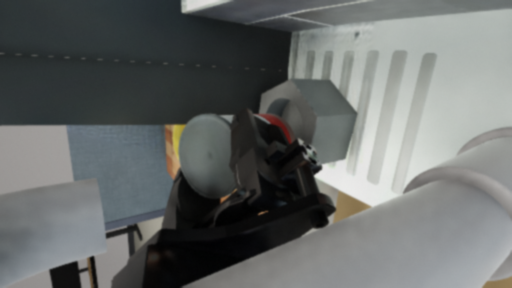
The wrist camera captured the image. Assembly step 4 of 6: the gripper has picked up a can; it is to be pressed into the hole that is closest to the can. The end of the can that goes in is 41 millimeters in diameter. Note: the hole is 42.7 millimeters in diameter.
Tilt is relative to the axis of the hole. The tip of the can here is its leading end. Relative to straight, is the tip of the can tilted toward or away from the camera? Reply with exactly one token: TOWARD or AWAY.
AWAY

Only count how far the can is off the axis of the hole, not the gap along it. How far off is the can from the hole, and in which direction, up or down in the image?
9.9 mm down

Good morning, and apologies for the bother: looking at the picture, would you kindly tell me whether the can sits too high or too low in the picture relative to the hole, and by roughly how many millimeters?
Too low, by 9.9 mm
